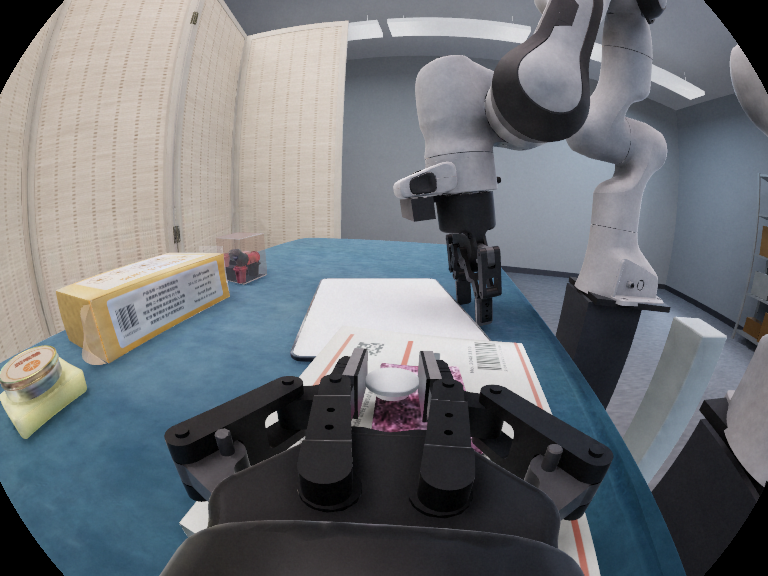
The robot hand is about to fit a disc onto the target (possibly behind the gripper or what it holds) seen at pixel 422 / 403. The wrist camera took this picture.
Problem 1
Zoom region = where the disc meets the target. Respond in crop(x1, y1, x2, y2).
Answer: crop(170, 230, 510, 570)
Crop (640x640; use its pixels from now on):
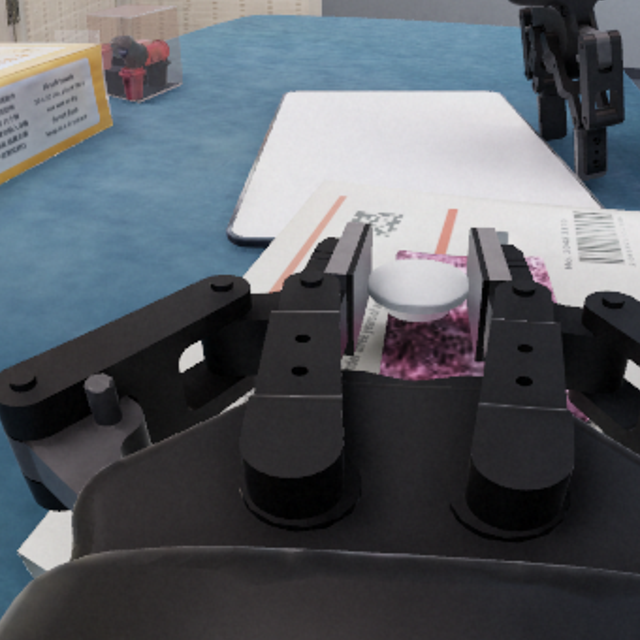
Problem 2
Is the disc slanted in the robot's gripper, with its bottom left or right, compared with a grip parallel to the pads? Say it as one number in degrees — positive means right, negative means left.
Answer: 0
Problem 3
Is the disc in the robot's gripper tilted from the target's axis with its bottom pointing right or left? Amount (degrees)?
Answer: Right, 1°
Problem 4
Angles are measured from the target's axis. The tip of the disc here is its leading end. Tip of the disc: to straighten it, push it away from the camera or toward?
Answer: Away
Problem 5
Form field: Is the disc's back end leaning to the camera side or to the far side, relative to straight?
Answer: The back end leans 8° to the far side.
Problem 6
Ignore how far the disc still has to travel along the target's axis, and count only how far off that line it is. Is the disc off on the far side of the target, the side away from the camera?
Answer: No
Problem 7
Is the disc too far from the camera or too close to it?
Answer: Too close to the camera, by 6.2 mm.
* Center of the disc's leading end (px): [417, 305]
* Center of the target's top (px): [476, 326]
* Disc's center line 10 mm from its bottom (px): [418, 274]
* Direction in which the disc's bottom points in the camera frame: [-0.03, 0.99, 0.16]
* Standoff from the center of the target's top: 11.3 mm
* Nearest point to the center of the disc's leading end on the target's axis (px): [479, 297]
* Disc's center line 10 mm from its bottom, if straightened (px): [418, 276]
